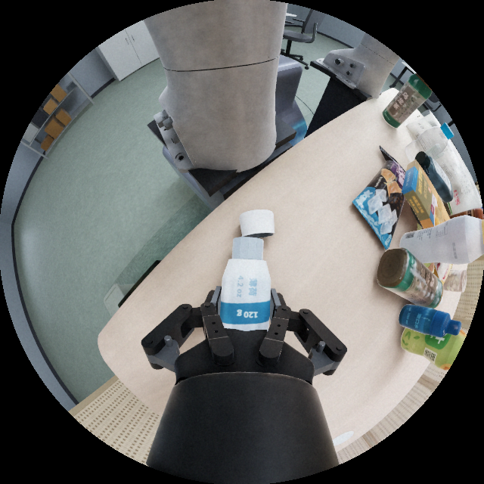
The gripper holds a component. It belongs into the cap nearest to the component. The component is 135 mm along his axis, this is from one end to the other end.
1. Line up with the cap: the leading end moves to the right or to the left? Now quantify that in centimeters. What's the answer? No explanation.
Right, 1.15 cm

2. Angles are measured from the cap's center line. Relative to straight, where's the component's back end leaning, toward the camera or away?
It's leaning toward the camera.

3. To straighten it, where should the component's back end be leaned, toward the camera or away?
It should be leaned away from the camera.

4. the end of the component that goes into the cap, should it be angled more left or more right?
left
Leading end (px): (248, 239)
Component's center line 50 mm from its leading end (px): (246, 287)
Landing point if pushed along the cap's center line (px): (247, 235)
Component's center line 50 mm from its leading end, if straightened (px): (252, 286)
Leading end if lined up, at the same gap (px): (258, 239)
